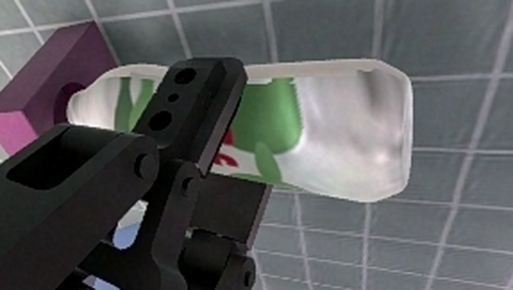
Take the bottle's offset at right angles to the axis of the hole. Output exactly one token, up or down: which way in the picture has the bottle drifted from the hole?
up

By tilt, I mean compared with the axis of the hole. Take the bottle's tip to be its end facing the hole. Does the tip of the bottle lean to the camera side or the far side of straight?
It leans to the far side, by 8°.

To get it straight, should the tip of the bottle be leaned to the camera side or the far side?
Lean it 8° to the camera side.

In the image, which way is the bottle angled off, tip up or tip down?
Tip up
